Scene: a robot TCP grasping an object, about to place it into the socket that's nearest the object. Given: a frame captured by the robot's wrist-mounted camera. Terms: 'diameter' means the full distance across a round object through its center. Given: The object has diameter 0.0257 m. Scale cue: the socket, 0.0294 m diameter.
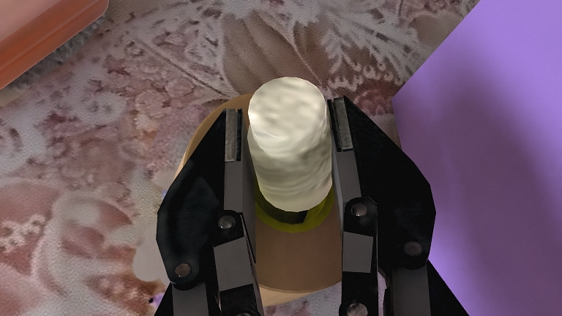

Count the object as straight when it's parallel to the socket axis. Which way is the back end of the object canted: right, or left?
It's canted left.
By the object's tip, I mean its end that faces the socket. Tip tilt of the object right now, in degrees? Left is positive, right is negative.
-24.0°
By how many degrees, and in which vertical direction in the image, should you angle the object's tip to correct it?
7.1° up
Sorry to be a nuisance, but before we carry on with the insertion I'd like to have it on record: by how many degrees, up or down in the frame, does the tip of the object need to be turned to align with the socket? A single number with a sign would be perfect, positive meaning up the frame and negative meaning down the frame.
+7.1°
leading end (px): [295, 179]
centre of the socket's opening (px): [289, 184]
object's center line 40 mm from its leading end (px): [287, 113]
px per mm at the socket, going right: 2.6
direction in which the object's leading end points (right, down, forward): [0.08, 0.51, 0.86]
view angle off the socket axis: 28.7 deg
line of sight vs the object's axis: 28.2 deg
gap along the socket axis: 5.2 mm
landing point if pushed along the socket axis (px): [290, 184]
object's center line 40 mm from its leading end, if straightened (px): [346, 132]
